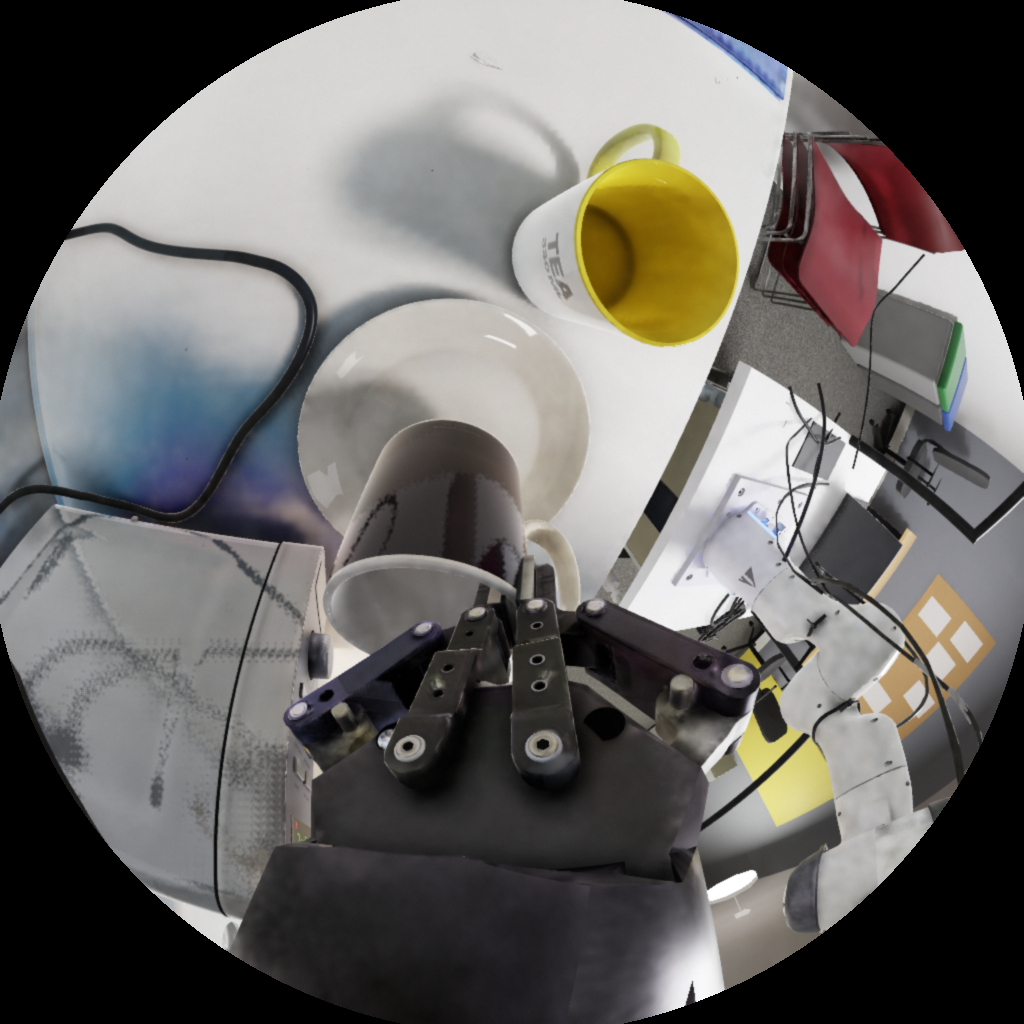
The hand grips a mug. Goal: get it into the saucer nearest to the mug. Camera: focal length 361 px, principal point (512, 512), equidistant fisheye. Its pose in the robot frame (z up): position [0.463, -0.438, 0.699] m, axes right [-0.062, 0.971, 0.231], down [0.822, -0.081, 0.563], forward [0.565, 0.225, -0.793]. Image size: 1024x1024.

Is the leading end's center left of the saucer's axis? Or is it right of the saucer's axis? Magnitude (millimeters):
left, 2.8 mm
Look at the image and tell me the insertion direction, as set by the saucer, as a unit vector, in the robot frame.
[0.00, 0.00, -1.00]
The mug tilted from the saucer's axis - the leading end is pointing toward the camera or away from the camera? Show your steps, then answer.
Leading end at (447, 480)
50 mm back along its center line: (437, 540)
If it were straight, that would be at (456, 530)
The difference has a component of 7.5 px away from the camera
At about 1.59 px/mm, that's 7.5 / 1.59 = 4.7 mm
Its tail end leans asin(4.7 / 50) = 5° that way, so its leading end points toward the camera
Answer: toward
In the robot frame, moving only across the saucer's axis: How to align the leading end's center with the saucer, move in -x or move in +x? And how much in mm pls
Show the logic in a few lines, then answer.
Move right ≈ 2.8 mm, along [-0.12, 0.99, 0.00]
Move away from the camera ≈ -10.2 mm, along [0.99, 0.12, 0.00]
x: 2.8 × -0.12 + -10.2 × 0.99 = -10.4 mm
Answer: -x, 10.4 mm
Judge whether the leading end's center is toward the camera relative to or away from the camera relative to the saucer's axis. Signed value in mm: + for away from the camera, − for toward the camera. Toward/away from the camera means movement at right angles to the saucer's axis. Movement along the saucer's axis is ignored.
+10.2
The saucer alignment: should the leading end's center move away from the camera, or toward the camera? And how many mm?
toward, 10.2 mm
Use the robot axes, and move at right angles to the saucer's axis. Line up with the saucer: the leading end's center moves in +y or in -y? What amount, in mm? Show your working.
Move right ≈ 2.8 mm, along [-0.12, 0.99, 0.00]
Move away from the camera ≈ -10.2 mm, along [0.99, 0.12, 0.00]
y: 2.8 × 0.99 + -10.2 × 0.12 = 1.5 mm
Answer: +y, 1.5 mm
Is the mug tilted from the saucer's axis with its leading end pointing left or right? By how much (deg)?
right, 12 degrees
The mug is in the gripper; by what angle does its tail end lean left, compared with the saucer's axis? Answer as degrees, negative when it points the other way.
+12
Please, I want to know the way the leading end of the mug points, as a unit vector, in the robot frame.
[-0.12, 0.19, -0.97]
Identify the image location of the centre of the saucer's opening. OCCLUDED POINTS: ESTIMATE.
(447, 456)
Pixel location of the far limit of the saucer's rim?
(467, 564)
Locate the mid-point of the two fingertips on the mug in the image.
(520, 576)
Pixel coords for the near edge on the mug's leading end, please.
(435, 416)
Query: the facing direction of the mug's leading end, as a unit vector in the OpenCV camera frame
[-0.03, -0.66, 0.75]
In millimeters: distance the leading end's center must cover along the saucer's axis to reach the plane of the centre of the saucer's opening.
11.9 mm
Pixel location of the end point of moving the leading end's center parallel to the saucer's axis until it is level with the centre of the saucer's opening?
(446, 471)
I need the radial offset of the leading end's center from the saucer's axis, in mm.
10.6 mm
